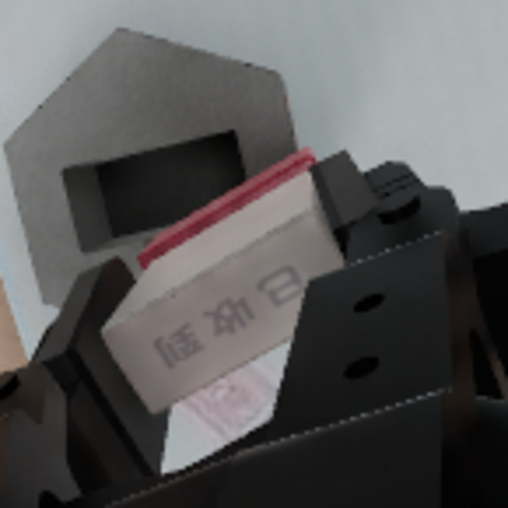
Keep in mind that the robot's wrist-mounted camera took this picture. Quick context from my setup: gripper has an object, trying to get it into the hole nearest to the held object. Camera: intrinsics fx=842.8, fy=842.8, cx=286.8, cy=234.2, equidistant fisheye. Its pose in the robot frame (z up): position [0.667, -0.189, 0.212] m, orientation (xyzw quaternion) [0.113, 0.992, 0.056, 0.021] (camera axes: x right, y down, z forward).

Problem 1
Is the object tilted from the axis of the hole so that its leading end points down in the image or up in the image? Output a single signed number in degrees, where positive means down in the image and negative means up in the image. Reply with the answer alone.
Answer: -4.1

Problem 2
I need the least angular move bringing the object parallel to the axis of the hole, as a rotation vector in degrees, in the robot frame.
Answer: [4, 0, 0]

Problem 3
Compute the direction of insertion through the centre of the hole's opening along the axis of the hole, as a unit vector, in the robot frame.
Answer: [0.00, 0.00, -1.00]

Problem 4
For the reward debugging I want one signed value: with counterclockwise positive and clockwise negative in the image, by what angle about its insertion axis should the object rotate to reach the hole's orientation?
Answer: -17.5°

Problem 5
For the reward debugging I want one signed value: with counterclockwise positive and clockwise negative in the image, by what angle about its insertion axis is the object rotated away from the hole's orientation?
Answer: 17.5°

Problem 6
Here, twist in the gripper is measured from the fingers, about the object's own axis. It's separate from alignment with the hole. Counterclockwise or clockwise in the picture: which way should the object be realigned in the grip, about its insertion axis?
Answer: clockwise

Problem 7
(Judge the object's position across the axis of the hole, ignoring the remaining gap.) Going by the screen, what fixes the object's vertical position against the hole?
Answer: Bring it higher

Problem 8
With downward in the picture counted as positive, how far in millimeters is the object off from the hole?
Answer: +7.8 mm

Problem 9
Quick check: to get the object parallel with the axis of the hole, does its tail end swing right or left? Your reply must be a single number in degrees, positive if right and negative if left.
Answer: -1.2

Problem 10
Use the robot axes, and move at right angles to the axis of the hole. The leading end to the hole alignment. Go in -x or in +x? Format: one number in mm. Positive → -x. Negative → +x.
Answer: -18.3

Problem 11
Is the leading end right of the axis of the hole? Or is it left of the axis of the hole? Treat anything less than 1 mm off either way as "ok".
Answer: Right

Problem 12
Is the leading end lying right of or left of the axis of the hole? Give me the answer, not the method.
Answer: Right

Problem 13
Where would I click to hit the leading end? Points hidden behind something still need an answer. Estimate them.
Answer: [253, 229]

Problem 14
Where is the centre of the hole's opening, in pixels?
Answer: [155, 191]

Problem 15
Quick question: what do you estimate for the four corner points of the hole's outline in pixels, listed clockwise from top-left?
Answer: [60, 168], [234, 125], [255, 214], [81, 255]

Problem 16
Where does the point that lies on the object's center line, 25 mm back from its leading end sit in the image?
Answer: [246, 254]

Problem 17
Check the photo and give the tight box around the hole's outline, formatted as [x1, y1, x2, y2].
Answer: [60, 125, 255, 255]

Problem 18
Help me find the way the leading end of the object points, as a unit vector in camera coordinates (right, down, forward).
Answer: [0.01, -0.19, 0.98]

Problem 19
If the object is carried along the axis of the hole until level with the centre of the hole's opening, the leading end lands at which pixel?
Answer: [253, 228]
